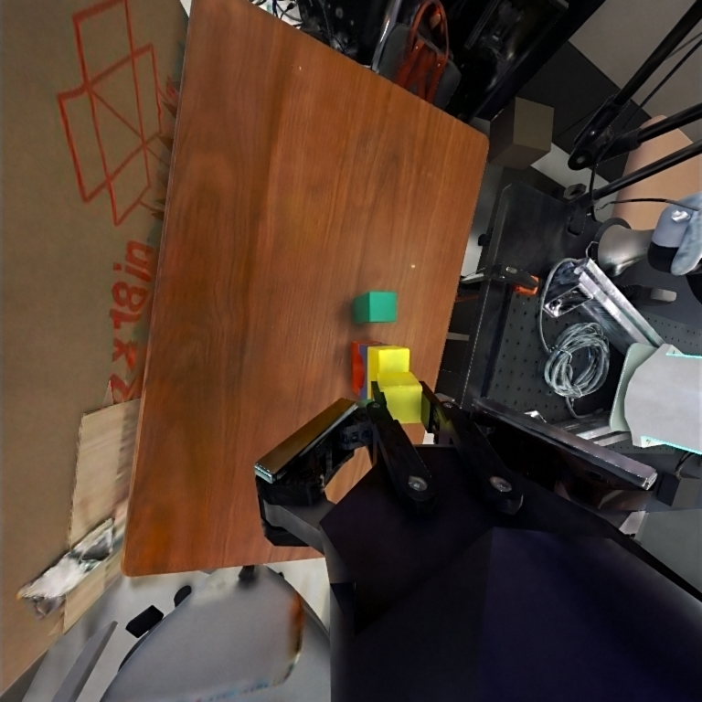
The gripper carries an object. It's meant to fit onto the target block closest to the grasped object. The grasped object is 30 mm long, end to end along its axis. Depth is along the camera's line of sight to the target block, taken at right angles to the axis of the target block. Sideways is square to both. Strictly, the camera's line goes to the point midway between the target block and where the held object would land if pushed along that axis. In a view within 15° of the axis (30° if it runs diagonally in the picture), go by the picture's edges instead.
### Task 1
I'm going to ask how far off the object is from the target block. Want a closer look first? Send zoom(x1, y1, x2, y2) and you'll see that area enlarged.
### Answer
zoom(340, 320, 470, 450)
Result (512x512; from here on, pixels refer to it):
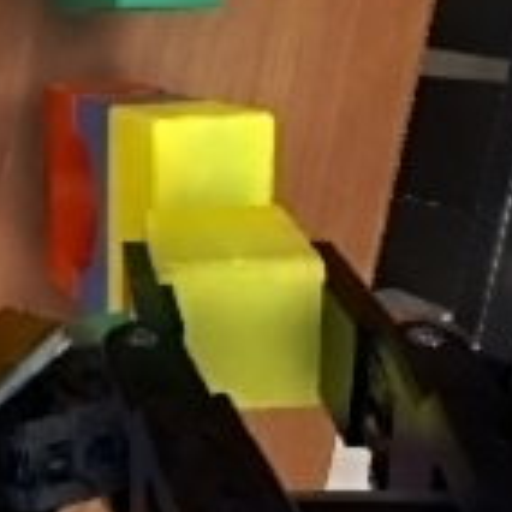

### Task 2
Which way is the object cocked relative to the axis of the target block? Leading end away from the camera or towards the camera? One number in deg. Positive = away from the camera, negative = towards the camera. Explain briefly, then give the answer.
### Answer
Leading end at [212, 270]
20 mm back along its center line: [232, 313]
If it were straight, that would be at [260, 301]
The difference has a component of 15.6 px towards the camera
At about 4.69 px/mm, that's 15.6 / 4.69 = 3.3 mm
Its tail end leans asin(3.3 / 20) = 9° that way, so its leading end points away from the camera
Answer: 9

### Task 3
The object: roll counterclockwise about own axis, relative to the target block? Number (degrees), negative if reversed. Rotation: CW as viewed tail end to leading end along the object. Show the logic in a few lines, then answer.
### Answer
Across its leading end, its midline runs from [143, 274] to [282, 266]
Matched to the target block, that would run from [143, 269] to [282, 270]
So it's rolled about 4° counterclockwise
Answer: 4

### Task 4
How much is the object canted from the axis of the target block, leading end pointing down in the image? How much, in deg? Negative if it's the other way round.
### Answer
-13

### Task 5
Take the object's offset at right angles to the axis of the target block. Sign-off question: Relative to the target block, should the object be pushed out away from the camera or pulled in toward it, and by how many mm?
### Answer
Out away from the camera, 2.6 mm

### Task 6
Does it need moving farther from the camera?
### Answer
Yes.

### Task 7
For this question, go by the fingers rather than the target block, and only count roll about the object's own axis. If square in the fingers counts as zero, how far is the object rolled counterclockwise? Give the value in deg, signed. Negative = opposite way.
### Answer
3
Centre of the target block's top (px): [214, 252]
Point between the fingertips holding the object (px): [221, 285]
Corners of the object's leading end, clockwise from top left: [140, 209], [282, 201], [282, 329], [145, 336]
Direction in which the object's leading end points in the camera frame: [0.01, -0.22, 0.97]
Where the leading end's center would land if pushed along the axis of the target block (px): [196, 260]
